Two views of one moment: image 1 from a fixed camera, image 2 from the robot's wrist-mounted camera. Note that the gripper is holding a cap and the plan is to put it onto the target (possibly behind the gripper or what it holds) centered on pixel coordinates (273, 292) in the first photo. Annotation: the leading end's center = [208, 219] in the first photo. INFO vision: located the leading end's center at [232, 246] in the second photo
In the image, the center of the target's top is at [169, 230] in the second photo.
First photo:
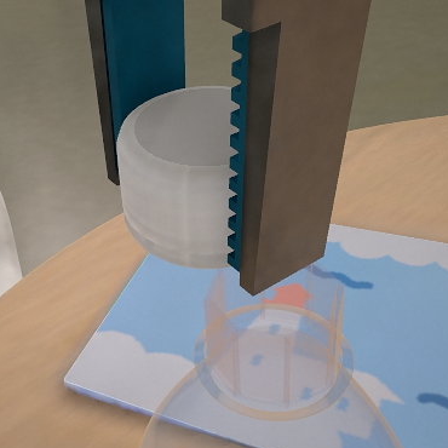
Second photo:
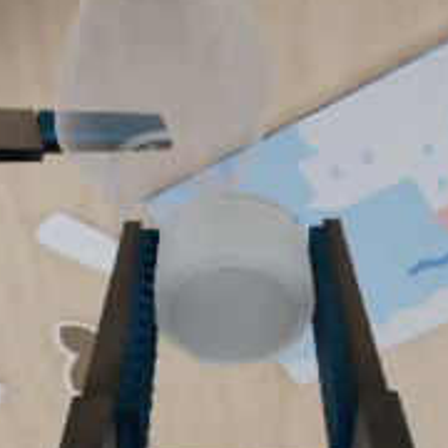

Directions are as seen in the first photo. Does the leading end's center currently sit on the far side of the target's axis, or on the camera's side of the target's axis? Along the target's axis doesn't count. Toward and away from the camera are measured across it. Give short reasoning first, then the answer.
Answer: The first photo: leading end at [208, 219], target at [273, 292]
The second photo: leading end at [232, 246], target at [169, 230]
Let g be the gap along the axis, d the offset away from the first photo's camera, and s the offset to the right in the first photo
s ≈ -12.3 mm
In the first photo it looks 14.2 mm out along the axis: 0.77 g + 0.64 d + 0.03 s = 14.2
In the second photo it looks 13.7 mm across the axis (right is positive): 0.78 d - 0.62 s = 13.7
Solving: g = 12.4 mm, d = 7.8 mm
So: Far side
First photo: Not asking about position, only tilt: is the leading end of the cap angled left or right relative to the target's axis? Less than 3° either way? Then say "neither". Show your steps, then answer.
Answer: Leading end at [208, 219]
20 mm back along its center line: [206, 132]
If it were straight, that would be at [202, 128]
The difference has a component of 4.2 px right
At about 5.56 px/mm, that's 4.2 / 5.56 = 0.8 mm
Its back end leans asin(0.8 / 20) = 2° that way, so its leading end points left
So: neither
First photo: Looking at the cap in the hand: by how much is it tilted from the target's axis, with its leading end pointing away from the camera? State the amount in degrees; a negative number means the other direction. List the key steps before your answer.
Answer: If it were straight, the cap would be seen about 56° from end-on
It's seen about 51° from end-on
Its back end leans 56 - 51 = 5° towards the camera, so its leading end points away from the camera
So: 5
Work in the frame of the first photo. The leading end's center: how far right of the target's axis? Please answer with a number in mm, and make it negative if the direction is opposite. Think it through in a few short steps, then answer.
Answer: Leading end at [208, 219], target at [273, 292]
Gap along the axis ≈ 12.6 mm
Pushed straight on, it lands at [211, 269]
Its miss has a component of 61.7 px left
Scale that way ≈ 5.01 px/mm
Offset = 61.7 / 5.01 = 12.3 mm
So: -12.3
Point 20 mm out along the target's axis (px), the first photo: [274, 206]
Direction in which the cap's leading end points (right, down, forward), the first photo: [0.08, 0.76, 0.65]
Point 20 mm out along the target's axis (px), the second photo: [172, 289]
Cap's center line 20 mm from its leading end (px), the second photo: [232, 309]
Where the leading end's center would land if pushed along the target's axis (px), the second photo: [227, 211]
